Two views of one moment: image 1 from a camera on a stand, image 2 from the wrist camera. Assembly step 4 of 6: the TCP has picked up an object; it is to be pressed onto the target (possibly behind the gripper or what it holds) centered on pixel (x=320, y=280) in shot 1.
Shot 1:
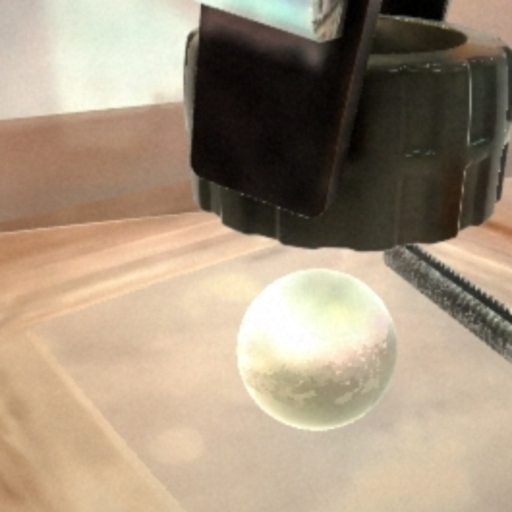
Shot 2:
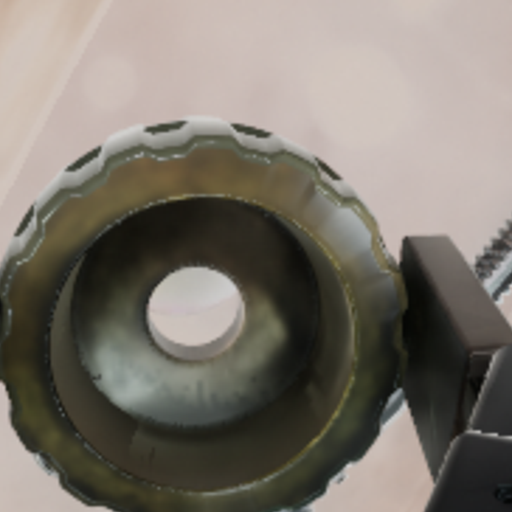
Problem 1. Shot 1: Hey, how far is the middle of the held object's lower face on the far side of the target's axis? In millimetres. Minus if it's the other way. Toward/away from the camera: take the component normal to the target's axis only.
-0.7
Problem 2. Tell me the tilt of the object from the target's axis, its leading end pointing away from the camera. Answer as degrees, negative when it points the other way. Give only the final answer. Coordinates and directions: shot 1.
0
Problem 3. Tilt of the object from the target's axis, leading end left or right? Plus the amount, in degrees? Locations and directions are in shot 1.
Right, 1°
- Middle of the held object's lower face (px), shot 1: (347, 185)
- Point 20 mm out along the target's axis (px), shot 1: (322, 196)
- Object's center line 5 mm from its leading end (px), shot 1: (348, 161)
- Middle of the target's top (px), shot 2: (181, 245)
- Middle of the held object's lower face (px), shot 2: (192, 300)
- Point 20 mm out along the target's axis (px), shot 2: (186, 267)
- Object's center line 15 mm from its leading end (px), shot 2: (197, 323)
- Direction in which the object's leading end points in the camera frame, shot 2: [0.02, -0.04, 1.00]
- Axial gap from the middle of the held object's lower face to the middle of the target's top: 22.8 mm
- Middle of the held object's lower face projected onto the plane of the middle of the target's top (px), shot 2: (186, 270)
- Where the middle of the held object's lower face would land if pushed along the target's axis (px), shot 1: (343, 283)
